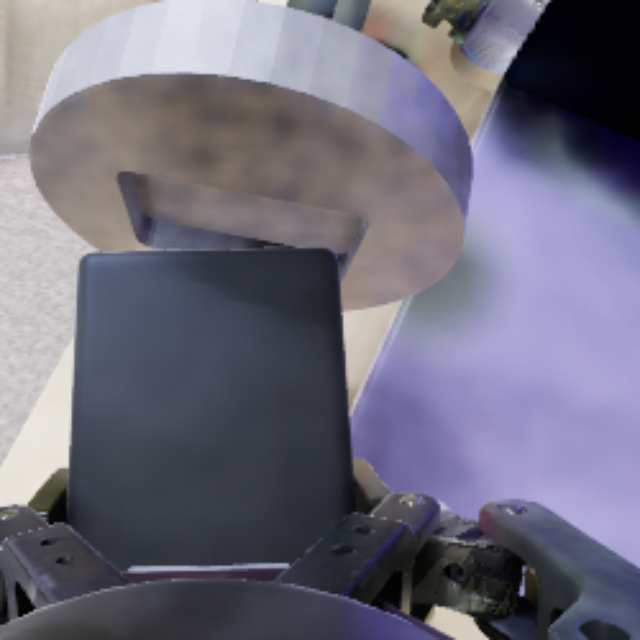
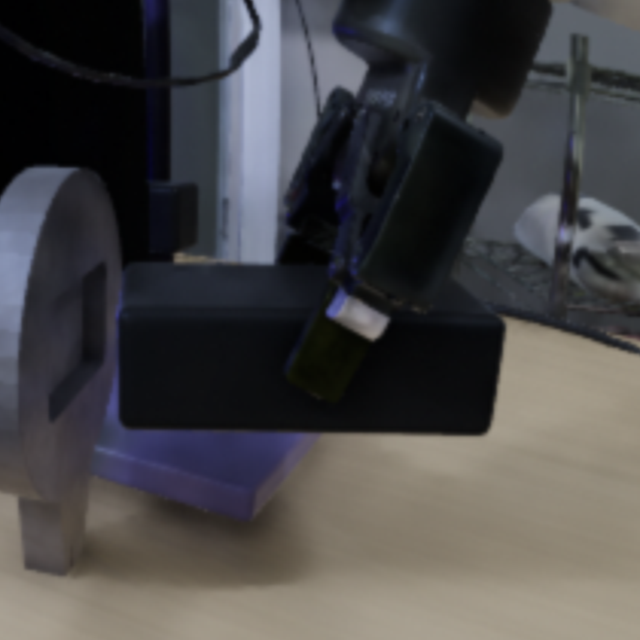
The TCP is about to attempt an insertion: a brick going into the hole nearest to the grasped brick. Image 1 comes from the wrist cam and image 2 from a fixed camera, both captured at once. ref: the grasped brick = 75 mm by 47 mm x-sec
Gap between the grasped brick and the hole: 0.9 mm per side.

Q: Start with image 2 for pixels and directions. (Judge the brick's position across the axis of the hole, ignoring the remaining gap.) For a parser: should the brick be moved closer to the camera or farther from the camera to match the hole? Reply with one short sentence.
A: It should be moved farther from the camera.

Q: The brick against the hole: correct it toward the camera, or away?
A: away

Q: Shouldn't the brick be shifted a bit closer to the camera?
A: No

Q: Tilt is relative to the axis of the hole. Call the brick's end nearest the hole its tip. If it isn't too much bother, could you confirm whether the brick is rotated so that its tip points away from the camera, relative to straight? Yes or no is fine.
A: No

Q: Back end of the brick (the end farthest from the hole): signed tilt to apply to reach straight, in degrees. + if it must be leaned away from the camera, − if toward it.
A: -11.5°

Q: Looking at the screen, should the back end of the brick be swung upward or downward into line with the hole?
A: downward

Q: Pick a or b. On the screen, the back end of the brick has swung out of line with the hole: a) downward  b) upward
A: b
